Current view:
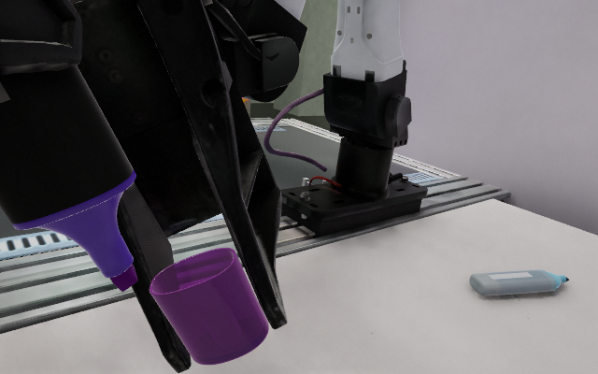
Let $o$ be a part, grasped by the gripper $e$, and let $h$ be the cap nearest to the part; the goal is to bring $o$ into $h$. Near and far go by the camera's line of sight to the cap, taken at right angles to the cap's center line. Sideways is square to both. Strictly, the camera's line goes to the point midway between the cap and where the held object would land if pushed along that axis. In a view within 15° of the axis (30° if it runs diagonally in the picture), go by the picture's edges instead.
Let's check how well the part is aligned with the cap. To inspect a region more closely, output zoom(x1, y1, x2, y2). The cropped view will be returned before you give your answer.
zoom(0, 24, 350, 374)
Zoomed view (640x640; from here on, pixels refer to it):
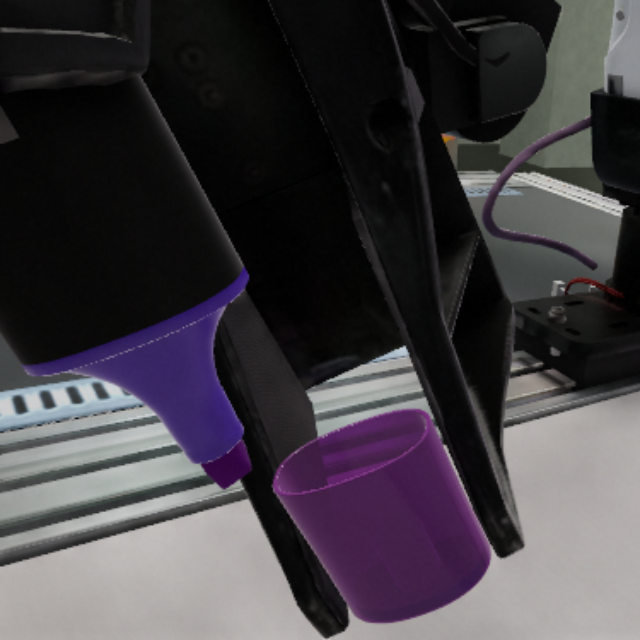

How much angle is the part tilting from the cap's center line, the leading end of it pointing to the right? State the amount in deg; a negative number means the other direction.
-1

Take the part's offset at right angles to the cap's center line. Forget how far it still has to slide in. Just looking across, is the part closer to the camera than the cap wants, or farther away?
closer

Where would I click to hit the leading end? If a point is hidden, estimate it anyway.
(239, 482)

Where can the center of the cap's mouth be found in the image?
(351, 450)

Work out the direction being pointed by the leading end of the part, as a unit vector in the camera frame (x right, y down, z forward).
[0.30, 0.85, 0.43]

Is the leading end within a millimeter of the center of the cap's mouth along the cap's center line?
no

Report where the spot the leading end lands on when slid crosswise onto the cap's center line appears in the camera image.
(321, 395)

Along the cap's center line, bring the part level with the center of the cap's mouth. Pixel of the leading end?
(276, 540)
